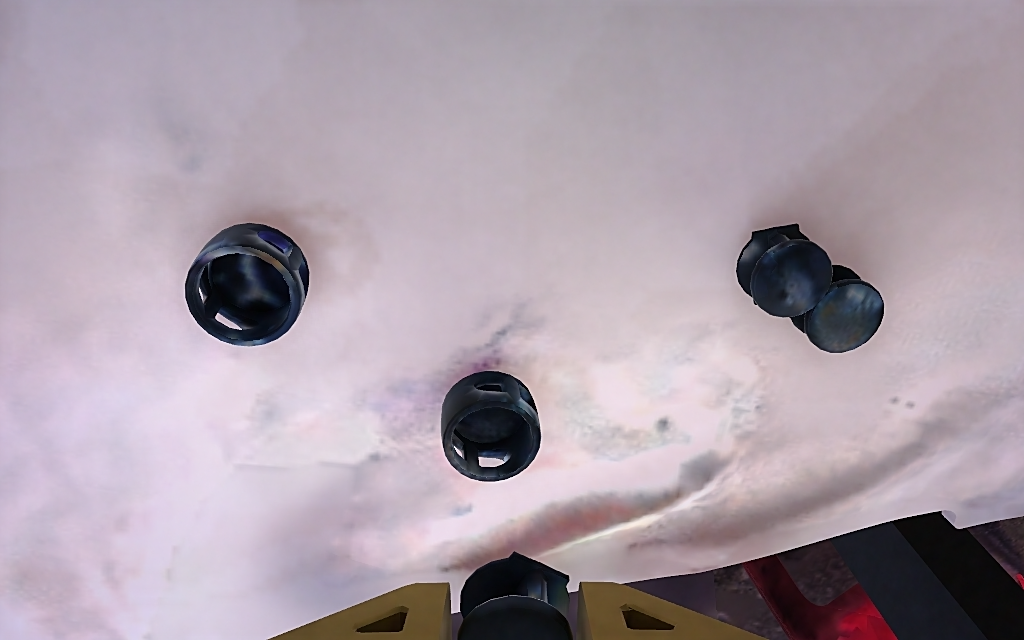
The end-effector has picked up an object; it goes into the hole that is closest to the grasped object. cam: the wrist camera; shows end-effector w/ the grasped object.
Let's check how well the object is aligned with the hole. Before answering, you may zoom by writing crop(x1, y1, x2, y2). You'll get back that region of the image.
crop(340, 190, 790, 640)
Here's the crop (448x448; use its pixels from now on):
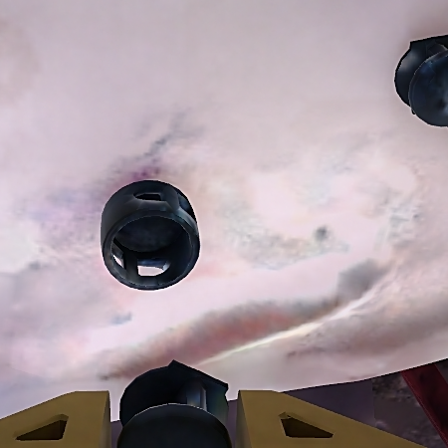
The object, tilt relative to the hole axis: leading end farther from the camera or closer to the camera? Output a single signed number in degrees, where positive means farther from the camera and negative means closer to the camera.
+2
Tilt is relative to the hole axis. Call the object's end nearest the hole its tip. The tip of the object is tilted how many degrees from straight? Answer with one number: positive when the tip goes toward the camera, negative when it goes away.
-2°
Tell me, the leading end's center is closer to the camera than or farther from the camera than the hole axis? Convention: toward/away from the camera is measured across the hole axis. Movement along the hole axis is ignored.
closer
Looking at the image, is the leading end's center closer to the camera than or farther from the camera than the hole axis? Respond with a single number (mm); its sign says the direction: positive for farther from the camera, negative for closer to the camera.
-1.7
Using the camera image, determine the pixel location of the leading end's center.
[173, 407]
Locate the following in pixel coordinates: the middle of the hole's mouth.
[151, 252]
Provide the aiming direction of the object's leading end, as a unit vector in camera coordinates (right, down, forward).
[0.00, -0.41, 0.91]
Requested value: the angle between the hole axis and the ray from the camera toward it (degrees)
35°
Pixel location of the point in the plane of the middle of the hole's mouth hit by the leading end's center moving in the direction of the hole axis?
[151, 243]
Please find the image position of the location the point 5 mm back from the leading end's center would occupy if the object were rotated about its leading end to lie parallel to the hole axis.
[178, 440]
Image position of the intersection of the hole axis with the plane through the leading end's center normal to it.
[173, 417]
